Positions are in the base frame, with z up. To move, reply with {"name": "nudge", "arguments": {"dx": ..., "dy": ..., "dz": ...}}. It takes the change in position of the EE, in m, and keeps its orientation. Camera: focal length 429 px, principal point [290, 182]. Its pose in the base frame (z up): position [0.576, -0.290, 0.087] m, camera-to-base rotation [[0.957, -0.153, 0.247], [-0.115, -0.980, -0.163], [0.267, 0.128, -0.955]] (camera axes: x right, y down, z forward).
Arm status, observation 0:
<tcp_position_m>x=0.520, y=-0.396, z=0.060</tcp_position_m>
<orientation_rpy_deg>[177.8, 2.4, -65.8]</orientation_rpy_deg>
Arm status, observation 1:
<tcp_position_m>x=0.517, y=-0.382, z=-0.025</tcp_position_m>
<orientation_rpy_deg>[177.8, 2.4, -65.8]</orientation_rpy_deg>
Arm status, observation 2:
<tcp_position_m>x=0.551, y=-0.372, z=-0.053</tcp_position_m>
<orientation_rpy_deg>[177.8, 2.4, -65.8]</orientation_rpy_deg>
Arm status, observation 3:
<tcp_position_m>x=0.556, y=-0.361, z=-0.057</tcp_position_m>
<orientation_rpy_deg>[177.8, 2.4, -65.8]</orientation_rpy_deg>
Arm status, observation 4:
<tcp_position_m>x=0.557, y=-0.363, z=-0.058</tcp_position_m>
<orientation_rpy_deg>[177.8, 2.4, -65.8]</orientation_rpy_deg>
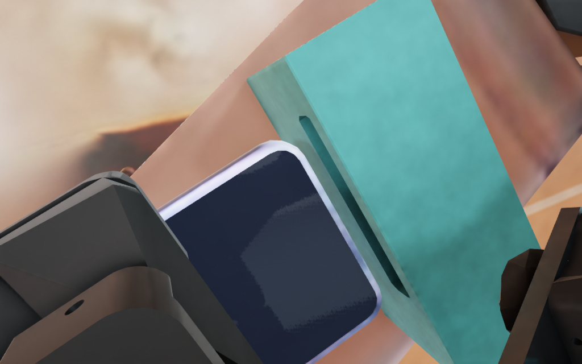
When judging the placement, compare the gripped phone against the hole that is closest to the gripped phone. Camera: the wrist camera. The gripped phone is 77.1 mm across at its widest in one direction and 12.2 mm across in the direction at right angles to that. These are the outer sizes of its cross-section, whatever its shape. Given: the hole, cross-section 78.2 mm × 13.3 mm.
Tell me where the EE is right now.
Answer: x=0.557, y=-0.363, z=-0.058

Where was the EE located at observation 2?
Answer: x=0.551, y=-0.372, z=-0.053
